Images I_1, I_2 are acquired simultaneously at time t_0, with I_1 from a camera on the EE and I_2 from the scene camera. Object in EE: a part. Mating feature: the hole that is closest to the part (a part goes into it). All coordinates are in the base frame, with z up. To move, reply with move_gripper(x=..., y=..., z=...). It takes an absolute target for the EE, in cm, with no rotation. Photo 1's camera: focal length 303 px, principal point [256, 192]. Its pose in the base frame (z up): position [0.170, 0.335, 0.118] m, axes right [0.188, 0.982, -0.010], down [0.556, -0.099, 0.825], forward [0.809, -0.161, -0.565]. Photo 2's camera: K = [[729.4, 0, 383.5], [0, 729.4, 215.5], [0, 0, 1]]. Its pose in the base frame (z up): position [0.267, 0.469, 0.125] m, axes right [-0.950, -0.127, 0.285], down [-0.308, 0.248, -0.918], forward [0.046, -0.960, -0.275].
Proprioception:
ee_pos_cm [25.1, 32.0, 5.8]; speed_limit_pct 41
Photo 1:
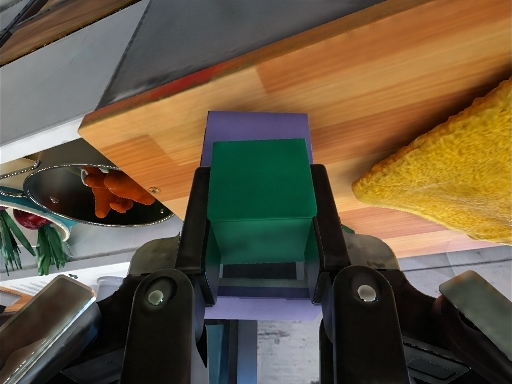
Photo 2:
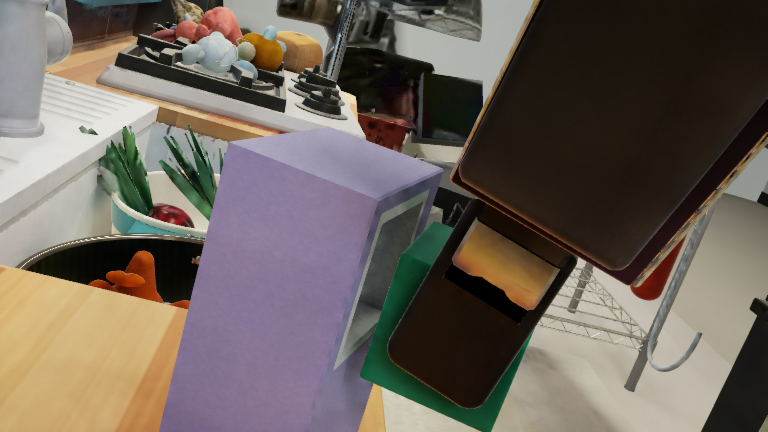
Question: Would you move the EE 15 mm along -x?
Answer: move_gripper(x=23.6, y=32.0, z=5.8)
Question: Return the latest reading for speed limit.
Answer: 41%
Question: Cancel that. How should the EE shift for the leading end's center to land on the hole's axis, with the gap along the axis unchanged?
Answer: move_gripper(x=25.1, y=32.0, z=6.1)
